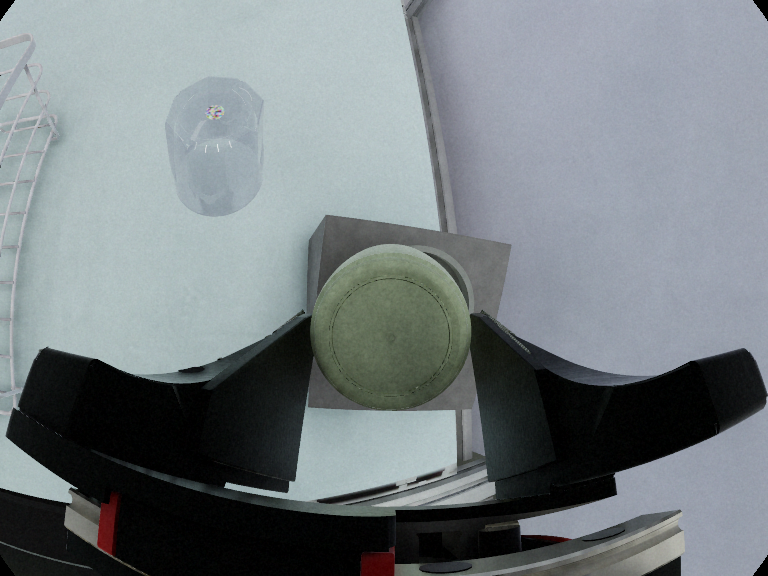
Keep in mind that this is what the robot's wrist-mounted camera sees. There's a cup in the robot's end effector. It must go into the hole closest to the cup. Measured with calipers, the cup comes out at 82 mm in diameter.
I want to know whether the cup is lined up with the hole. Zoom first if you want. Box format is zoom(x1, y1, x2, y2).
zoom(270, 160, 580, 470)
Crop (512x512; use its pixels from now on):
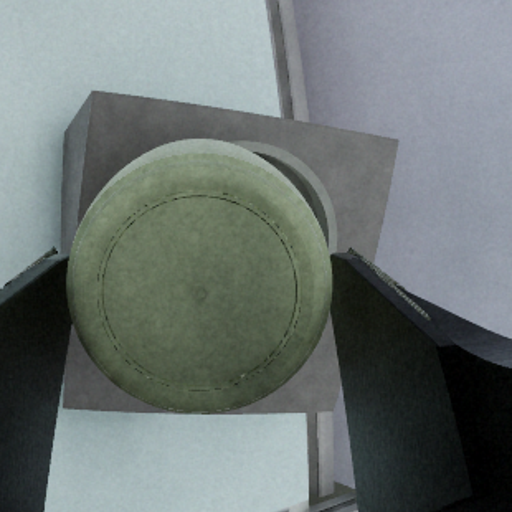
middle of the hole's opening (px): (238, 250)
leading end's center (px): (199, 245)
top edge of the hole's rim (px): (240, 151)
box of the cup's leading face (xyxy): [94, 139, 304, 347]
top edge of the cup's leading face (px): (200, 138)
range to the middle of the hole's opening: 22.2 cm
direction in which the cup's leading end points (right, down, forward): [0.02, -0.04, 1.00]
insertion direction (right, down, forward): [-0.19, -0.23, 0.96]
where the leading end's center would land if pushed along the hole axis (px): (193, 237)
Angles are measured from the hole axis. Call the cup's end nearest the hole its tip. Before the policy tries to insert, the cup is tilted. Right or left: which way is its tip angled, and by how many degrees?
Right, 12 degrees
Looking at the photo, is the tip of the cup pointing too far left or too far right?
It's pointing too far right.
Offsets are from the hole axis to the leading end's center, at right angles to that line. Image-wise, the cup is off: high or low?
High
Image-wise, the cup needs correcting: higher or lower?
Lower
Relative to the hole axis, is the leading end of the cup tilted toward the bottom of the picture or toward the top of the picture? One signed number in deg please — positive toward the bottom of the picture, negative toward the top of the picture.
11
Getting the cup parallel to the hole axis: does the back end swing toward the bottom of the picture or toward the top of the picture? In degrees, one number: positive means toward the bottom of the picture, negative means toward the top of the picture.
11
